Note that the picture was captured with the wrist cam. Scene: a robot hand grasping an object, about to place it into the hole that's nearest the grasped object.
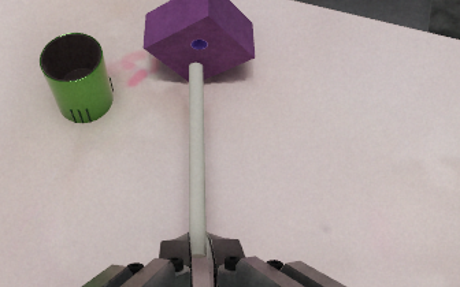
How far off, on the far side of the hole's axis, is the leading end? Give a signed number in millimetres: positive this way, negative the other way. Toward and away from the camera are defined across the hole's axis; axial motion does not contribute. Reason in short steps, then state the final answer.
Leading end at [195, 66], hole at [199, 44]
Gap along the axis ≈ 12.9 mm
Pushed straight in, it lands at [196, 48]
Its miss has a component of 3.5 px farther from the camera
Scale that way ≈ 1.1 px/mm
Offset = 3.5 / 1.1 = 3.2 mm
Answer: 3.2
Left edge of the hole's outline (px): [191, 44]
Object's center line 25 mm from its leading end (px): [196, 104]
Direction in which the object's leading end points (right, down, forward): [0.02, -0.84, 0.54]
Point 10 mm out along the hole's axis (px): [199, 58]
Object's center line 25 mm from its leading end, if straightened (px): [195, 103]
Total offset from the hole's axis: 3.7 mm
